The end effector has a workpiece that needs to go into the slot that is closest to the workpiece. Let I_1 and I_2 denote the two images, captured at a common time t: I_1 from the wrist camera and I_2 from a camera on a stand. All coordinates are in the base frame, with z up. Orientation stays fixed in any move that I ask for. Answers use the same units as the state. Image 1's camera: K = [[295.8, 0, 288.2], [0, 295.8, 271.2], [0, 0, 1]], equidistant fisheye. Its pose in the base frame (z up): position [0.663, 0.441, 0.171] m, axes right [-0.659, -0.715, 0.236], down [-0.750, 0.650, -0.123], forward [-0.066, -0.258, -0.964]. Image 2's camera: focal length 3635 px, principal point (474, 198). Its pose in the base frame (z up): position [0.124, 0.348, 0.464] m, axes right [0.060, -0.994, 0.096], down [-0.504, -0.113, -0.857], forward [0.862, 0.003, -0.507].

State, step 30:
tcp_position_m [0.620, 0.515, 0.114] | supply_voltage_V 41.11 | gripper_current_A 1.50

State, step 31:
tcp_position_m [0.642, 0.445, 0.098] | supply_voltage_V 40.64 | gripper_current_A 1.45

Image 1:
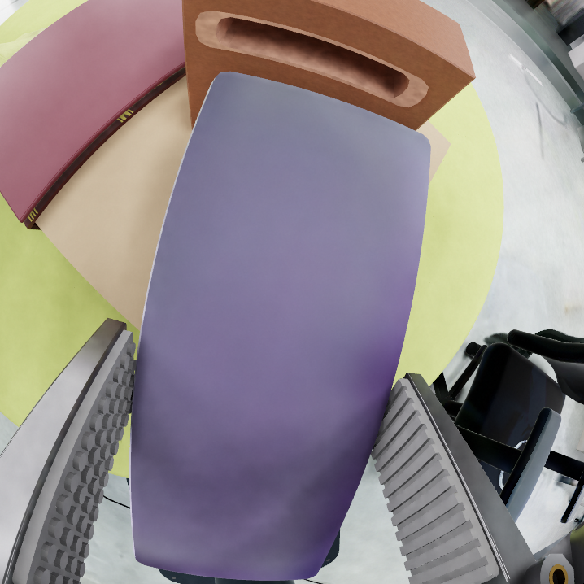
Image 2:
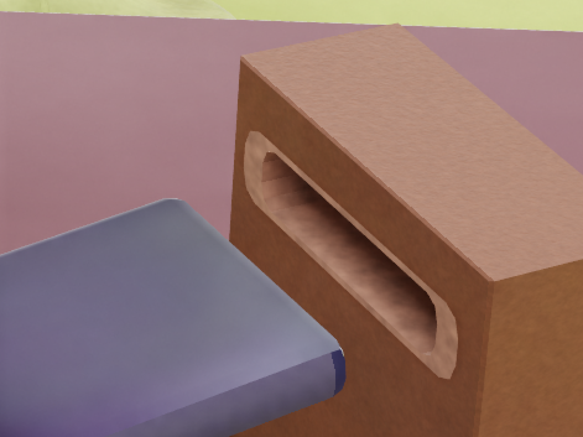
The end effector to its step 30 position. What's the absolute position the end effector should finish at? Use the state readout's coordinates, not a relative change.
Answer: [0.620, 0.515, 0.114]
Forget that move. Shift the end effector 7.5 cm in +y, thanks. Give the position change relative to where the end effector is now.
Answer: [0.000, 0.075, 0.000]
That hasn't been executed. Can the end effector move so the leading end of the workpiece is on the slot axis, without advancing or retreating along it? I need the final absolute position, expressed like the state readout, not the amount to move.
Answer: [0.648, 0.449, 0.097]
